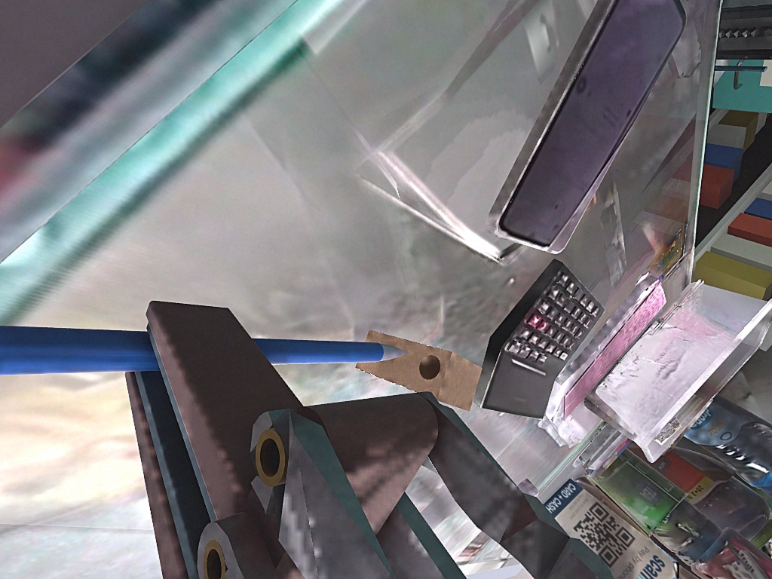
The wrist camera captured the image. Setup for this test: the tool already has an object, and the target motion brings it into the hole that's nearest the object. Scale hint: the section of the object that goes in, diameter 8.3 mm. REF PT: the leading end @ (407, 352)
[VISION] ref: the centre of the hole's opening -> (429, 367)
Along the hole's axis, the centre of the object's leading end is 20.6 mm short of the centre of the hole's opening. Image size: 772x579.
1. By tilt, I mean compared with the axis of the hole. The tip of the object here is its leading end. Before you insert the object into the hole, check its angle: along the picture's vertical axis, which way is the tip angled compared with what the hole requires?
Up
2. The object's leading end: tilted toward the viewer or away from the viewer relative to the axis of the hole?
away
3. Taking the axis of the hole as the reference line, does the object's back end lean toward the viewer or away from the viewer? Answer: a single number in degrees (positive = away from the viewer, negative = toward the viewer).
-4
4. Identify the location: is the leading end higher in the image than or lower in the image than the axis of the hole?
higher
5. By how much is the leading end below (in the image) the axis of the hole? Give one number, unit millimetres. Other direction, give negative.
-2.1
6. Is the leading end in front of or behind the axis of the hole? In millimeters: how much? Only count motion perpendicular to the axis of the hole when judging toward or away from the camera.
behind, 0.8 mm
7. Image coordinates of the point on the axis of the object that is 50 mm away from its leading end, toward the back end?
(326, 351)
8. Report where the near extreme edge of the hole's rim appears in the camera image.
(439, 371)
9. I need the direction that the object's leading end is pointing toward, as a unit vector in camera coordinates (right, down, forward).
[0.65, 0.13, 0.75]
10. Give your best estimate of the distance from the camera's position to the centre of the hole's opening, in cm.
19.3 cm
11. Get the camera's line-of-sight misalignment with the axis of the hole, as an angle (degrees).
35°
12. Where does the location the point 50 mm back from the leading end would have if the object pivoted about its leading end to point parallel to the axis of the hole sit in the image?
(332, 317)
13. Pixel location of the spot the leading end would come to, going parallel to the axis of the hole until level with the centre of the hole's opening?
(430, 362)
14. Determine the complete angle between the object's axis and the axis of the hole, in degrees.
15°
